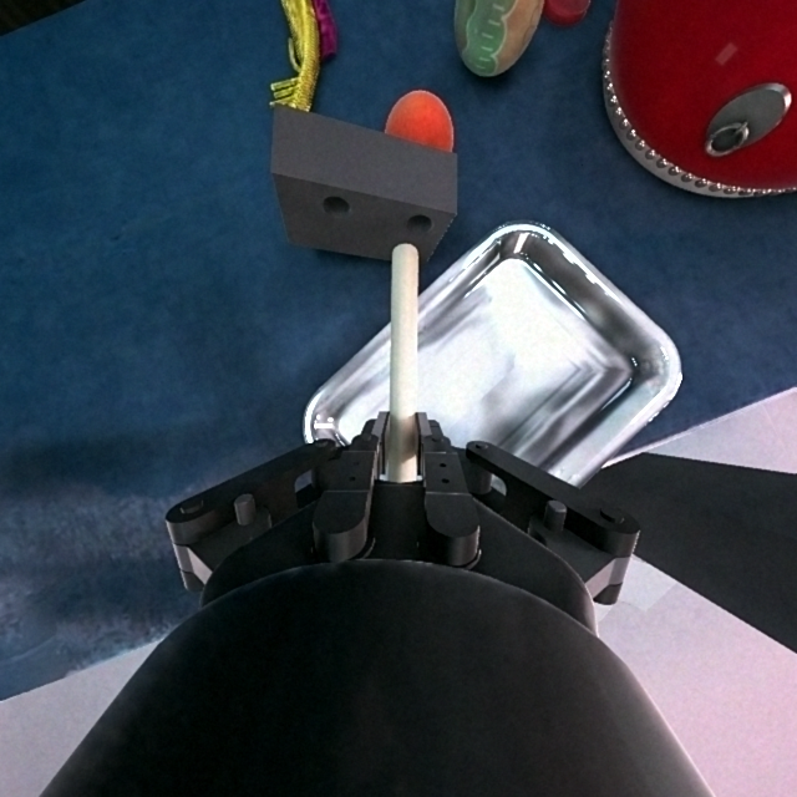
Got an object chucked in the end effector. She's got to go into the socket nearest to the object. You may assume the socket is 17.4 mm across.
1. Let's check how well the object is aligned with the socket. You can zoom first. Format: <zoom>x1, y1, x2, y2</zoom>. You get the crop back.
<zoom>320, 160, 510, 350</zoom>
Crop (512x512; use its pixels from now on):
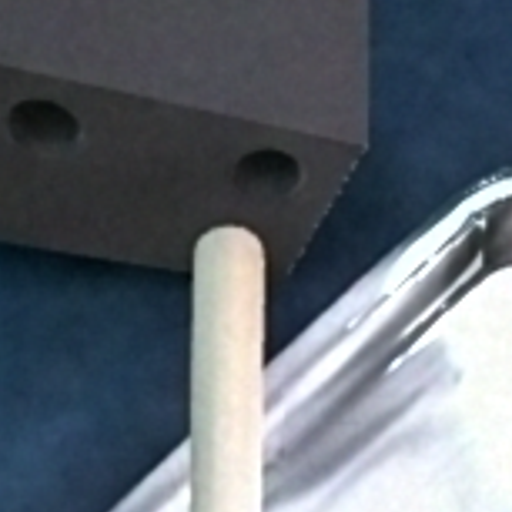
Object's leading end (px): [228, 242]
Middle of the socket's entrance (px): [266, 175]
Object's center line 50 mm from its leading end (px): [225, 443]
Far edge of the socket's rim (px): [264, 199]
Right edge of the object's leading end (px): [259, 242]
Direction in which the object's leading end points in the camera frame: [0.02, -0.99, 0.10]
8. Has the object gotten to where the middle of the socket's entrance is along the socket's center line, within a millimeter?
No
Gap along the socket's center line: 0.023 m
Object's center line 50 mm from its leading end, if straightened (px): [224, 445]
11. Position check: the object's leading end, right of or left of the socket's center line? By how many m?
Left, 0.009 m
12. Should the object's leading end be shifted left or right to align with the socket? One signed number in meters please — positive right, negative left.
0.009
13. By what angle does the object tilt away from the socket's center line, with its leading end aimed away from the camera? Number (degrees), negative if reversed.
1
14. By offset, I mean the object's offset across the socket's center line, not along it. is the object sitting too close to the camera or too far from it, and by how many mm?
too close to the camera, 8 mm
